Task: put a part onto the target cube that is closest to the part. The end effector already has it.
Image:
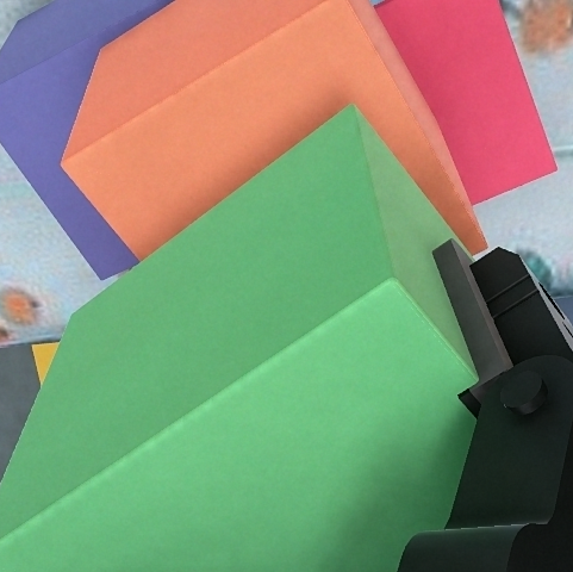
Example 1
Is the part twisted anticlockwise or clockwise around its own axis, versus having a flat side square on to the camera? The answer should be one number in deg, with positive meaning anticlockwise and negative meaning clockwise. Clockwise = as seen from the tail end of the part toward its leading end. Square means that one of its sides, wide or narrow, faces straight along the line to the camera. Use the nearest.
34
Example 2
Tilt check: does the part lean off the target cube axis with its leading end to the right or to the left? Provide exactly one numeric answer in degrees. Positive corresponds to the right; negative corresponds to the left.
1
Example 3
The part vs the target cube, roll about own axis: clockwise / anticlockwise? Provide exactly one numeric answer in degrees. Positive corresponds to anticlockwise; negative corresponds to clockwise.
7
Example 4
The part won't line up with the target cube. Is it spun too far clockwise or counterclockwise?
It's spun 7° too far counterclockwise.
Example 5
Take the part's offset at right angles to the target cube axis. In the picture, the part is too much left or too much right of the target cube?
Too much right
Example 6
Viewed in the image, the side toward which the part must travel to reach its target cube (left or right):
Left
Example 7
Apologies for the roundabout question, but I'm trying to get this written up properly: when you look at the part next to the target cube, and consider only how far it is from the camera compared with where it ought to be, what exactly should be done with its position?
Move it closer to the camera
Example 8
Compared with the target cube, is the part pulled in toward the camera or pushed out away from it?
Pushed out
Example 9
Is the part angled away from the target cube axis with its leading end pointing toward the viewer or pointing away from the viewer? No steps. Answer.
away
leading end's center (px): (313, 338)
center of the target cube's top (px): (280, 208)
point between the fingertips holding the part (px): (289, 406)
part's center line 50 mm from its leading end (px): (322, 501)
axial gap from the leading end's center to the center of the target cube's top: 30 mm
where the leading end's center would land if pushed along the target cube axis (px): (305, 258)
